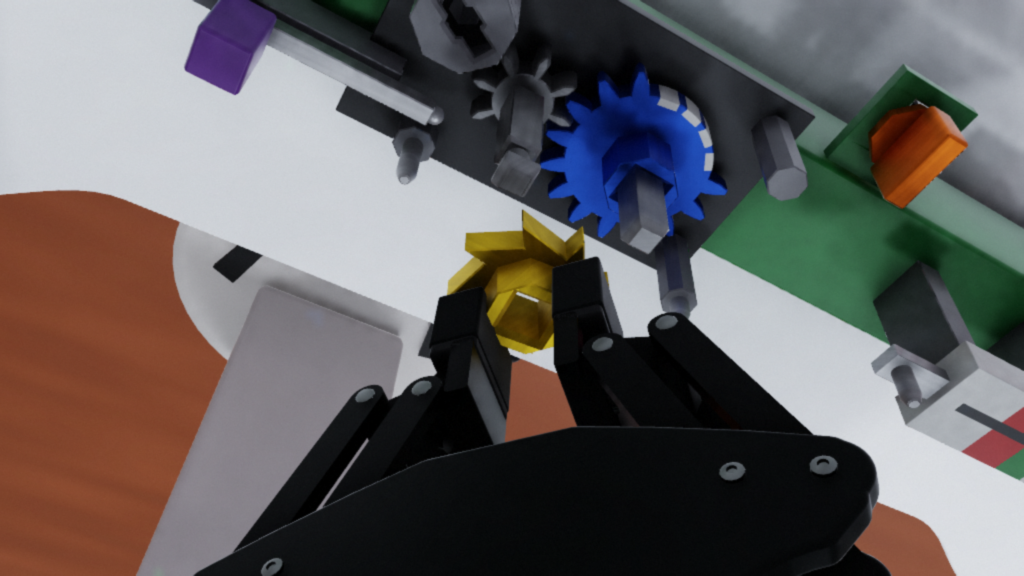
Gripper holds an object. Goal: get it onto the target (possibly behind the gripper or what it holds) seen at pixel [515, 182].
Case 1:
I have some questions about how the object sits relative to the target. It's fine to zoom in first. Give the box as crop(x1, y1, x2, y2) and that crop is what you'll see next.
crop(350, 140, 610, 400)
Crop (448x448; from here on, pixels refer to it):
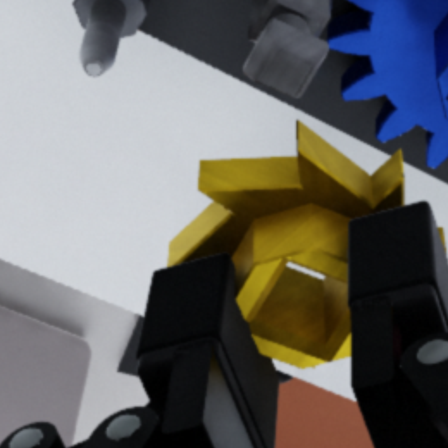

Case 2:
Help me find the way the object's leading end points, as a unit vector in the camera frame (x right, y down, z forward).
[0.00, -0.61, 0.79]

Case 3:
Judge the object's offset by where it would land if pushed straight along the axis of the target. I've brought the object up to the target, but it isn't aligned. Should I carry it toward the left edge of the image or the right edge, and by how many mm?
The left edge, 4.0 mm

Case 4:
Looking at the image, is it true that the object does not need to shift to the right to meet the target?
Yes

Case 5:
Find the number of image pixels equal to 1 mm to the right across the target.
8.3

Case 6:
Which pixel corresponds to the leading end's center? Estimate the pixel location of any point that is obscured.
(305,233)

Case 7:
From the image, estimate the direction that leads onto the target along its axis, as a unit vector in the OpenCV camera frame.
[0.05, -0.63, 0.77]

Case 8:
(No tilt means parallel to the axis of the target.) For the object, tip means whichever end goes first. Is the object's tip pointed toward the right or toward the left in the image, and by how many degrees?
Toward the left, 3°

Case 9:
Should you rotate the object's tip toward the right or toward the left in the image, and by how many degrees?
Toward the right, 3°

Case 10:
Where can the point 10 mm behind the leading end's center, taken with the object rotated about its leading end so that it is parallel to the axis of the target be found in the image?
(302,289)

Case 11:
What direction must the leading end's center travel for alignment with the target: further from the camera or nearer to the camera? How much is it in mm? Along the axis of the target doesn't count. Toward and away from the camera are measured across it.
9.1 mm nearer

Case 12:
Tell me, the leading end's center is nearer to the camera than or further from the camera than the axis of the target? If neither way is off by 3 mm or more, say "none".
further

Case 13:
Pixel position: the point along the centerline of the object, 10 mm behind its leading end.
(306,288)

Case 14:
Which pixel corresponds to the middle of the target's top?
(284,73)

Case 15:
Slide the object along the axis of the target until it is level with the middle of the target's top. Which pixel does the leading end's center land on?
(311,137)
